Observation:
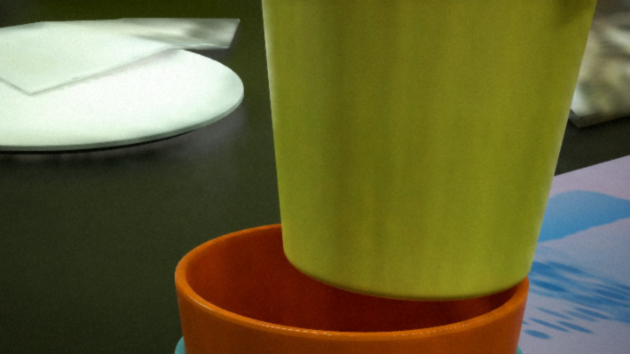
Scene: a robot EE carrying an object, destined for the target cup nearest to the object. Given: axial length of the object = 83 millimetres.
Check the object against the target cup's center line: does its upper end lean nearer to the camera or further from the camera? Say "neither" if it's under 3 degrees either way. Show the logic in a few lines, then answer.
Bottom at [406, 262]
50 mm back along its center line: [423, 43]
If it were straight, that would be at [413, 43]
The difference has a component of 0.4 px further from the camera
At about 1.11 px/mm, that's 0.4 / 1.11 = 0.4 mm
Its upper end leans asin(0.4 / 50) = 0° that way
Final answer: neither
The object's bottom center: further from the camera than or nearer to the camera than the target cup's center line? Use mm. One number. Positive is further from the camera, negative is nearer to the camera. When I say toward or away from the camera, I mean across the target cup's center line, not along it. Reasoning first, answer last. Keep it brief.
Bottom at [406, 262], target cup at [352, 273]
Gap along the axis ≈ 1.5 mm
Pushed straight in, it lands at [406, 268]
Its miss has a component of 6.2 px further from the camera
Scale that way ≈ 1.48 px/mm
Offset = 6.2 / 1.48 = 4.2 mm
Final answer: 4.2
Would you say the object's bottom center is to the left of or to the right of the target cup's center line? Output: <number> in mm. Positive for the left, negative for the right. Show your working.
Bottom at [406, 262], target cup at [352, 273]
Gap along the axis ≈ 1.5 mm
Pushed straight in, it lands at [406, 268]
Its miss has a component of 54.1 px to the right
Scale that way ≈ 4.52 px/mm
Offset = 54.1 / 4.52 = 12.0 mm
Final answer: -12.0
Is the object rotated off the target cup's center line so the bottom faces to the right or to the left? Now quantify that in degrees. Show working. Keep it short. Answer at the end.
Bottom at [406, 262]
50 mm back along its center line: [423, 43]
If it were straight, that would be at [413, 43]
The difference has a component of 10.0 px to the right
At about 4.63 px/mm, that's 10.0 / 4.63 = 2.2 mm
Its upper end leans asin(2.2 / 50) = 3° that way, so its bottom points to the left
Final answer: 3 degrees left
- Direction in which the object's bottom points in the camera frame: [-0.06, 0.95, 0.29]
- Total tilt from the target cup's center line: 3 degrees
